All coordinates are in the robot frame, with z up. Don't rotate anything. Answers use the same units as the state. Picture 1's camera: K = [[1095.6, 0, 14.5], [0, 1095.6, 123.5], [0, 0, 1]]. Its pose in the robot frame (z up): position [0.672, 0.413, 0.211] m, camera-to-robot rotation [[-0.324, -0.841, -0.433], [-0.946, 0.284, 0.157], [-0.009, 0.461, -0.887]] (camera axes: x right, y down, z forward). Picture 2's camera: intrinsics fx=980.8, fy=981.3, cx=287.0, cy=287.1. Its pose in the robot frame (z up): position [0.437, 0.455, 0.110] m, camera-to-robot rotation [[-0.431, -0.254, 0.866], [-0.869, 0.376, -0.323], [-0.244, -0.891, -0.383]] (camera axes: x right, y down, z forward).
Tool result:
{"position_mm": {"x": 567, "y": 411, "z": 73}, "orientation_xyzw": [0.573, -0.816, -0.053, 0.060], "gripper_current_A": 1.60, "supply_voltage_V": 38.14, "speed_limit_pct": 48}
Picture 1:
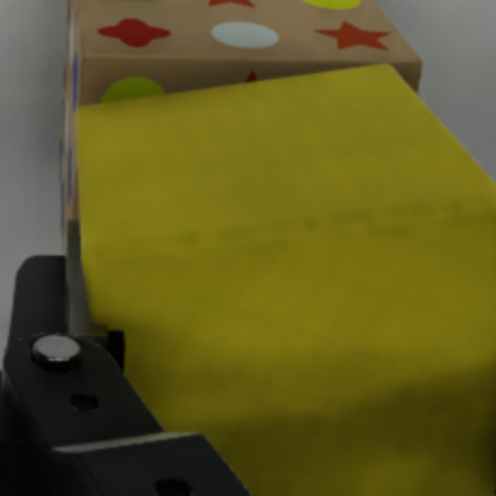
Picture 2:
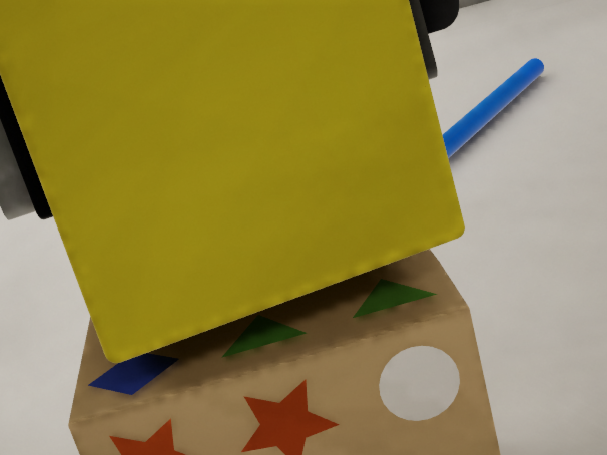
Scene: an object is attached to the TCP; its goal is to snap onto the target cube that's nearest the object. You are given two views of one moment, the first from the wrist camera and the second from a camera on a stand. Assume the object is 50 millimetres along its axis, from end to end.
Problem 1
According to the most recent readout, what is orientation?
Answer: [0.573, -0.816, -0.053, 0.060]
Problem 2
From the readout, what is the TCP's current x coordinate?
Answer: 567 mm
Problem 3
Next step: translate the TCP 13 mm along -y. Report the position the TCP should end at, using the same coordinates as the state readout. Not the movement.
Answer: {"x": 567, "y": 398, "z": 73}
